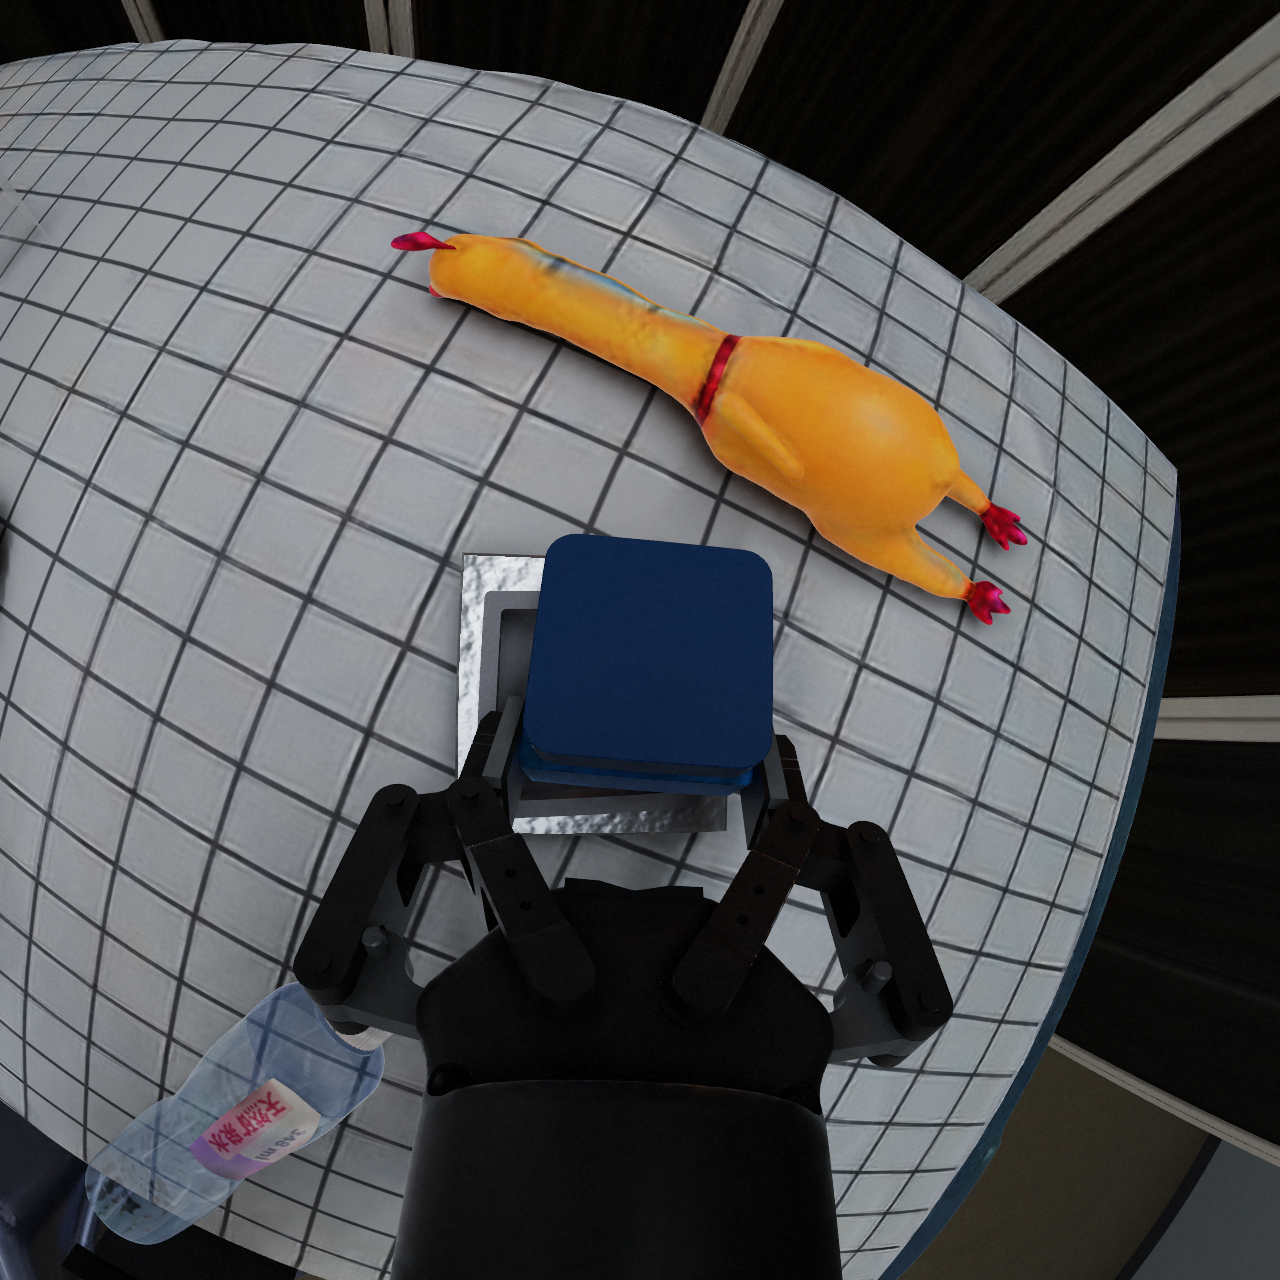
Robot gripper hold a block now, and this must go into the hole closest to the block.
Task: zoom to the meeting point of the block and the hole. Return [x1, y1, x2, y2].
[390, 410, 910, 930]
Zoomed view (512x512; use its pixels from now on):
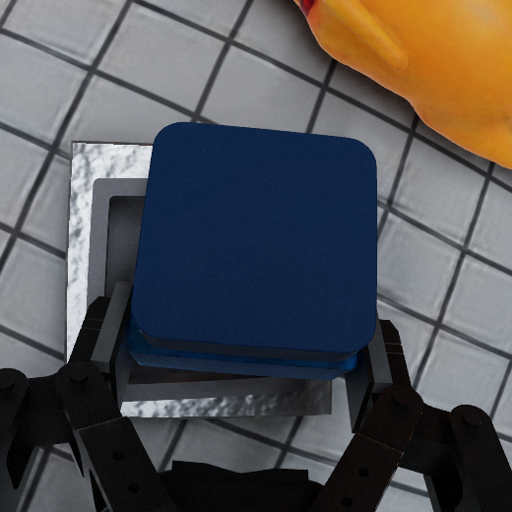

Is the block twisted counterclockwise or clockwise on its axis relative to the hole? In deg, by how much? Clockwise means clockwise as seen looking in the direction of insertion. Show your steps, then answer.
Across its leading end, its midline runs from x=153, y=266 to x=342, y=292
Matched to the hole, that would run from x=151, y=279 to x=342, y=279
So it's rolled about 8° clockwise
Answer: 8 degrees clockwise

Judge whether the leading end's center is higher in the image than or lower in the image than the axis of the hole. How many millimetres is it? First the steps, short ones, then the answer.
Leading end at x=248, y=280, hole at x=196, y=289
Gap along the axis ≈ 21.0 mm
Pushed straight in, it lands at x=237, y=279
Its miss has a component of 10.1 px toward the top of the picture
Scale that way ≈ 2.69 px/mm
Offset = 10.1 / 2.69 = 3.8 mm
Answer: 3.8 mm higher

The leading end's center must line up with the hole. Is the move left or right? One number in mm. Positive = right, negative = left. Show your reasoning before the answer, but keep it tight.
Leading end at x=248, y=280, hole at x=196, y=289
Gap along the axis ≈ 21.0 mm
Pushed straight in, it lands at x=237, y=279
Its miss has a component of 40.5 px right
Scale that way ≈ 2.66 px/mm
Offset = 40.5 / 2.66 = 15.2 mm
Answer: -15.2

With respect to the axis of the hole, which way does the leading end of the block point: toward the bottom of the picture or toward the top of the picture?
Down

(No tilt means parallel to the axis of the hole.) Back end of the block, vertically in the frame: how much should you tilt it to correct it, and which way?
15°, down

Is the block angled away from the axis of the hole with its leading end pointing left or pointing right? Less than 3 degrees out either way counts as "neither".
Right

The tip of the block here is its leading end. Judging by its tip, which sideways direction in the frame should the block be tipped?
Left
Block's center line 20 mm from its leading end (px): x=252, y=263
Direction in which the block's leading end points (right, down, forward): [-0.06, 0.34, 0.94]
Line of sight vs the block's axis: 15 degrees
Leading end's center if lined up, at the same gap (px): x=203, y=291
